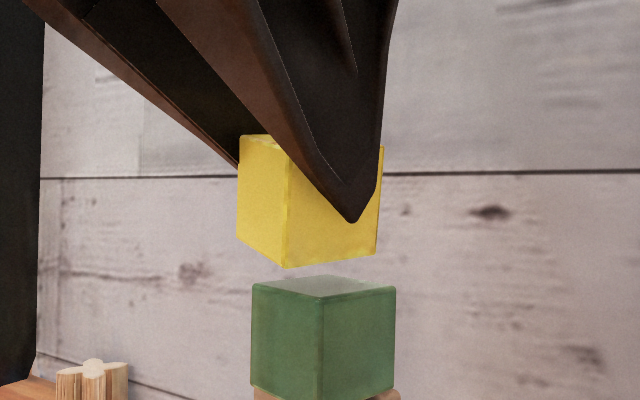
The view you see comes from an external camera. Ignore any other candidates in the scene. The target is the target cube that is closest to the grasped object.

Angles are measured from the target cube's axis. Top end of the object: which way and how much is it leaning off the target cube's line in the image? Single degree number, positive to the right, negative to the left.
2.2°

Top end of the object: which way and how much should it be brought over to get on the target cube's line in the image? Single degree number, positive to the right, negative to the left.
-2.2°

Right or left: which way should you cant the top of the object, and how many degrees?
Left, 2.2 degrees

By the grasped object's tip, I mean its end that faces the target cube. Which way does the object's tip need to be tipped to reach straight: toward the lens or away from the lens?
Toward the lens, by 11.7°.

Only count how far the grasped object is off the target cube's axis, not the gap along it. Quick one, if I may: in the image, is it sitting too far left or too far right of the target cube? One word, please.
left

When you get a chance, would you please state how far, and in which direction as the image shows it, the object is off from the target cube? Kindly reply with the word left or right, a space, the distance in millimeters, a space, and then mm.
left 5.6 mm

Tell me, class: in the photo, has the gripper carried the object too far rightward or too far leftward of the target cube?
It has carried it too far leftward.
